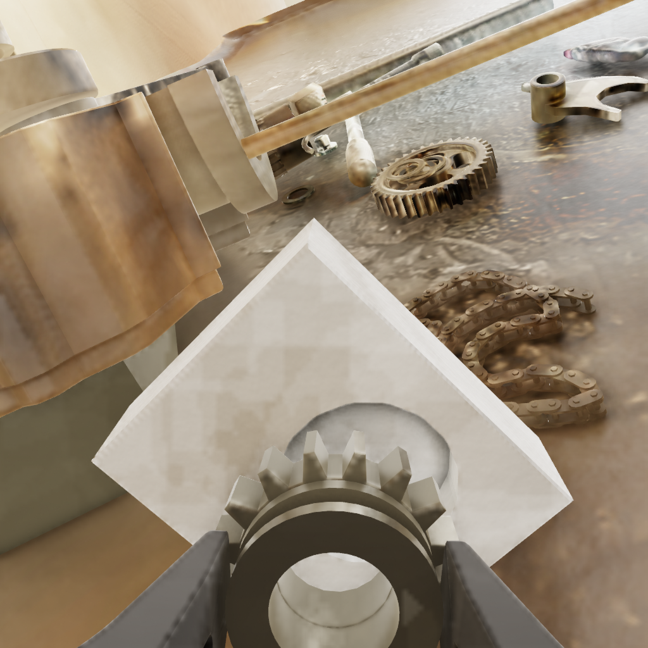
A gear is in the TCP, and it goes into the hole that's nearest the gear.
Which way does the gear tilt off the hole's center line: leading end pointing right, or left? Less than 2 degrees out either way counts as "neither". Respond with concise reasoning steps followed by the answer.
Leading end at (335, 540)
20 mm back along its center line: (333, 606)
If it were straight, that would be at (333, 623)
The difference has a component of 0.4 px right
At about 7.12 px/mm, that's 0.4 / 7.12 = 0.1 mm
Its rear end leans asin(0.1 / 20) = 0° that way
Answer: neither

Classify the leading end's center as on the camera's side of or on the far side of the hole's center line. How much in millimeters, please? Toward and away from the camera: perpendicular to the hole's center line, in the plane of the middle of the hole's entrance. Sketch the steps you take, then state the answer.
Leading end at (335, 540), hole at (367, 485)
Gap along the axis ≈ 36.5 mm
Pushed straight in, it lands at (338, 441)
Its miss has a component of 44.1 px towards the camera
Scale that way ≈ 4.15 px/mm
Offset = 44.1 / 4.15 = 10.6 mm
Answer: Camera's side, 10.6 mm

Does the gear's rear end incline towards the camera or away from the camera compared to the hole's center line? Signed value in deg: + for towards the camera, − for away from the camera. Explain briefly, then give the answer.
If it were straight, the gear would be seen about 34° from end-on
It's seen about 26° from end-on
Its rear end leans 34 - 26 = 8° towards the camera, so its leading end points away from the camera
Answer: 8
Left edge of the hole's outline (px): (277, 486)
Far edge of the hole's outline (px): (368, 563)
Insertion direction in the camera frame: [0.03, -0.30, 0.95]
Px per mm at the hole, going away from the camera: 4.1
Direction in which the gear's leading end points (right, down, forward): [0.03, -0.17, 0.99]
